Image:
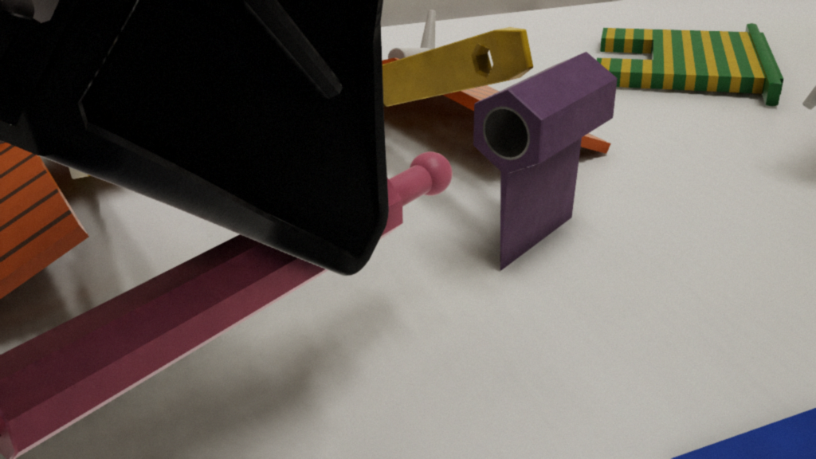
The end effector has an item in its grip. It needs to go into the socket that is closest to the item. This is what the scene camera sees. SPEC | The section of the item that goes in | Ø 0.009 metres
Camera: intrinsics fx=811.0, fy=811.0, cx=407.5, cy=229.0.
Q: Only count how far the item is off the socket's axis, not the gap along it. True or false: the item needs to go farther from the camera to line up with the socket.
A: False
